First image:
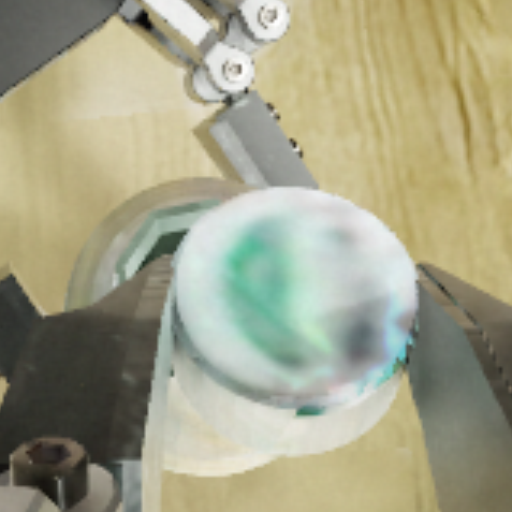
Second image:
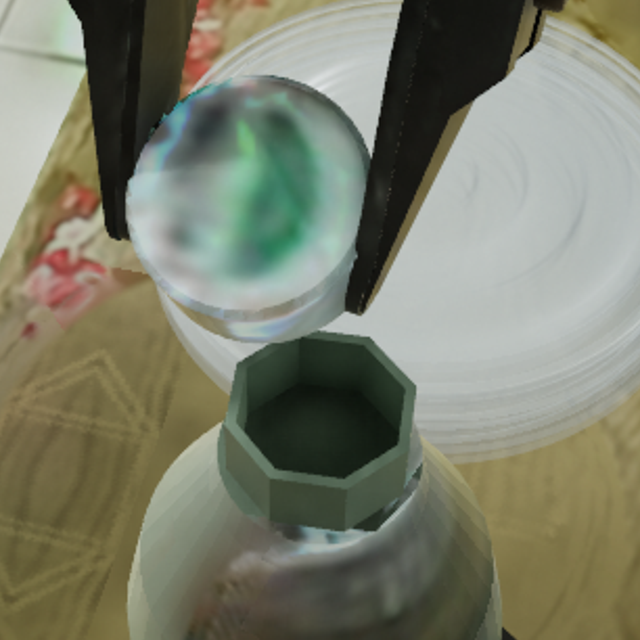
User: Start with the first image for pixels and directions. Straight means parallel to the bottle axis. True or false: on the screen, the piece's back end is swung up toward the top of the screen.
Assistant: True
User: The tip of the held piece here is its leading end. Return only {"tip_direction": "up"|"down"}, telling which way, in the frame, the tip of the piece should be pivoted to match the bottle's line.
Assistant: {"tip_direction": "up"}
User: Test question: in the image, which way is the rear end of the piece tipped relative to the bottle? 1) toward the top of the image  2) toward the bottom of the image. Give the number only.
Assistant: 1
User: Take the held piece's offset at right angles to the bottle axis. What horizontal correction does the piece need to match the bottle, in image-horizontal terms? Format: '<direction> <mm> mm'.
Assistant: left 11.5 mm
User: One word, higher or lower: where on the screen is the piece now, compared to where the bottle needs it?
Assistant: lower
